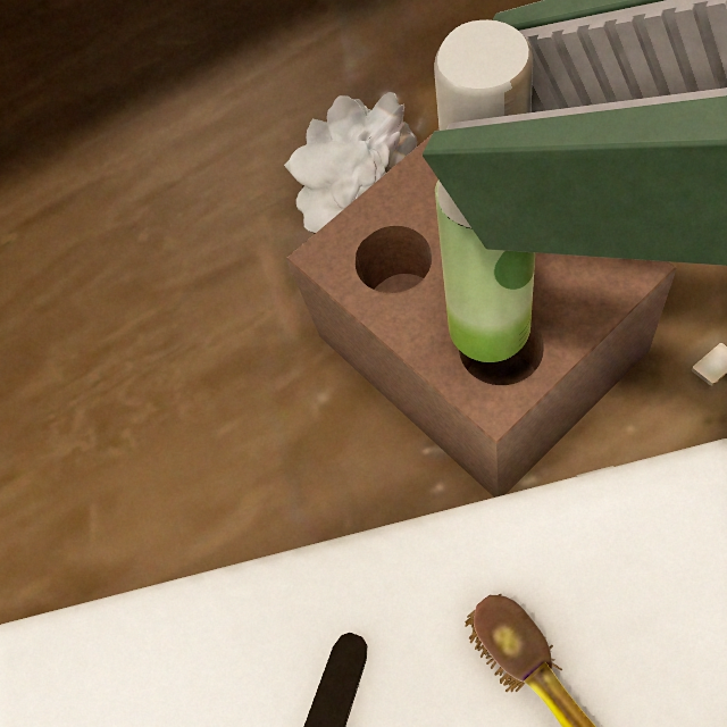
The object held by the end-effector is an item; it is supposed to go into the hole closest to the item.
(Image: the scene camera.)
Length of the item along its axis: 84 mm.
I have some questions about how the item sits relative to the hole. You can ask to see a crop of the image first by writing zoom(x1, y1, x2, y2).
zoom(350, 230, 560, 440)
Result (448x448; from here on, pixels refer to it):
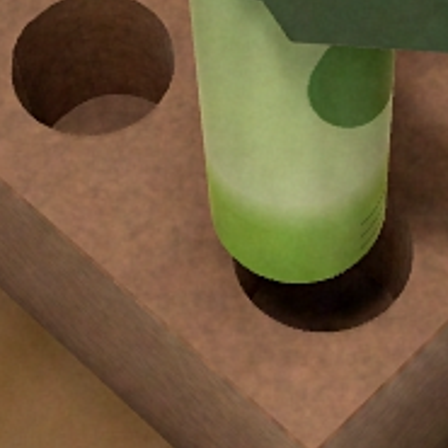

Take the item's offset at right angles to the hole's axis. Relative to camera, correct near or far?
Near

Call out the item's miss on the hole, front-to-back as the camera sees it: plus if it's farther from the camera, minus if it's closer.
+1.1 mm

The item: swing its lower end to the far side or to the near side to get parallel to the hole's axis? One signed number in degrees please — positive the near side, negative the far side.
+0.6

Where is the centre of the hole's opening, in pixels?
[321, 248]

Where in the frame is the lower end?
[297, 211]

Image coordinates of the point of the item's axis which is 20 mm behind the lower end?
[295, 119]

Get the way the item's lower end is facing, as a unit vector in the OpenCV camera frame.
[0.15, 0.43, 0.89]

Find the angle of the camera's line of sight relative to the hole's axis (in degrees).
27.3 degrees

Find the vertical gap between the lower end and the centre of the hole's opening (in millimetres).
7.1 mm

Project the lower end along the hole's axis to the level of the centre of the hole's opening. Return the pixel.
[298, 240]
